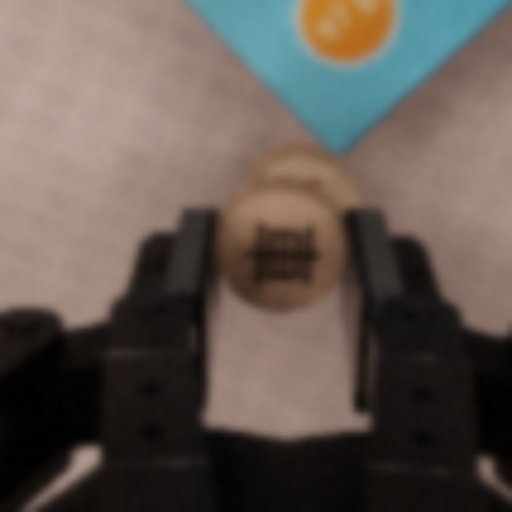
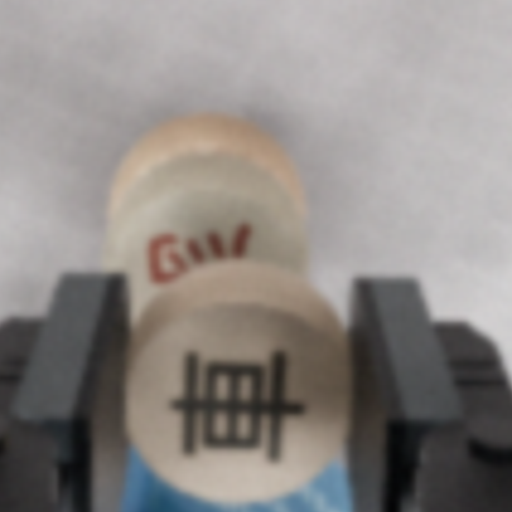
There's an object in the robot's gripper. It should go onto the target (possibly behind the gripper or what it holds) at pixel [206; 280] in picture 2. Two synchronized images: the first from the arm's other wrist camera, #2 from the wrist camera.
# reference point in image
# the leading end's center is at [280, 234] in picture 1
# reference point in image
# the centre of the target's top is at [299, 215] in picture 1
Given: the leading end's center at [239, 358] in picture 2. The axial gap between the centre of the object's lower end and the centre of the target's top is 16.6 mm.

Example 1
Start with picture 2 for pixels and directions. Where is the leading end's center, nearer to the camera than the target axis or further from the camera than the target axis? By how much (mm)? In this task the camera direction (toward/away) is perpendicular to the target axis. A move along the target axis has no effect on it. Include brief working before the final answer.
Picture 2: leading end at [239, 358], target at [206, 280]
Picture 1: leading end at [280, 234], target at [299, 215]
Let g be the gap along the axis, d the offset away from picture 2's camera, and s the offset to the right in picture 2
s ≈ 3.8 mm
In picture 2 it looks 8.5 mm out along the axis: 0.5 g + 0.86 d - 0.02 s = 8.5
In picture 1 it looks 3.6 mm out along the axis: 0.24 g - 0.97 d - 0.05 s = 3.6
Solving: g = 16.7 mm, d = 0.2 mm
Answer: further, 0.2 mm

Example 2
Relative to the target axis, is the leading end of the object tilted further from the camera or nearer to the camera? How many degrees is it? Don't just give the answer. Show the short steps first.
If it were straight, the object would be seen about 33° from end-on
It's seen about 28° from end-on
Its rear end leans 33 - 28 = 5° nearer to the camera, so its leading end points further from the camera
Answer: further, 5°

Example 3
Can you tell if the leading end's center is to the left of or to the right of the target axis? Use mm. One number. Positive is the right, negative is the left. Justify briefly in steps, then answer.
Leading end at [239, 358], target at [206, 280]
Gap along the axis ≈ 16.6 mm
Pushed straight on, it lands at [238, 282]
Its miss has a component of 31.6 px to the right
Scale that way ≈ 8.35 px/mm
Offset = 31.6 / 8.35 = 3.8 mm
Answer: +3.8
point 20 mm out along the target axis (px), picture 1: [300, 241]
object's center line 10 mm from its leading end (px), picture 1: [281, 253]
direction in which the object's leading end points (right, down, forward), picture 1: [0.06, -0.37, 0.93]
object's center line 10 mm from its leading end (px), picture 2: [238, 404]
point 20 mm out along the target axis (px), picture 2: [204, 374]
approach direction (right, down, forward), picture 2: [-0.06, -0.44, 0.89]
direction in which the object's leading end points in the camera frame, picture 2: [-0.04, -0.35, 0.93]
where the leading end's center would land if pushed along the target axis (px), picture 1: [281, 214]
